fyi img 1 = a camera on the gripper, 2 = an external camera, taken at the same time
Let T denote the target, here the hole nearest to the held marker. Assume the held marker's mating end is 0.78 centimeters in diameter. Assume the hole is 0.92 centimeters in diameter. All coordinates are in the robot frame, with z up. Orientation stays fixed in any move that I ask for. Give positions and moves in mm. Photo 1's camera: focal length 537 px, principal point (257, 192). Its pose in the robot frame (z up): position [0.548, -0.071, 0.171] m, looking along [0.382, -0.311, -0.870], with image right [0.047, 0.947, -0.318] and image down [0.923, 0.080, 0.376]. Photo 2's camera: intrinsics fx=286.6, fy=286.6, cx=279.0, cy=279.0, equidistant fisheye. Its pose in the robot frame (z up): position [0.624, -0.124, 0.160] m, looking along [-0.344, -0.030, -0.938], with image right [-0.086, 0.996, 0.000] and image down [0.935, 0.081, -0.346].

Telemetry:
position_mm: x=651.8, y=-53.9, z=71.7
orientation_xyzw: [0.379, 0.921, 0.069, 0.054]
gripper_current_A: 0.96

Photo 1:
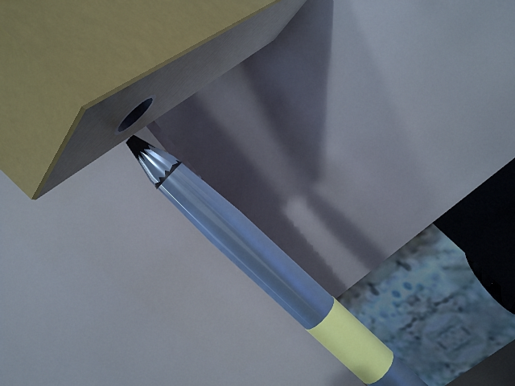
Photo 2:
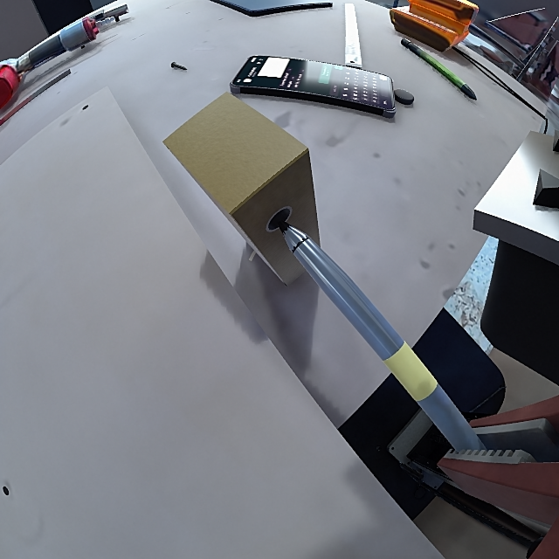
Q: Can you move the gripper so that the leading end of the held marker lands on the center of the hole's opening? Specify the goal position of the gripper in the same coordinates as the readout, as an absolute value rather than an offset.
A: x=648.2, y=-54.5, z=67.7
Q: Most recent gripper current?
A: 0.96 A
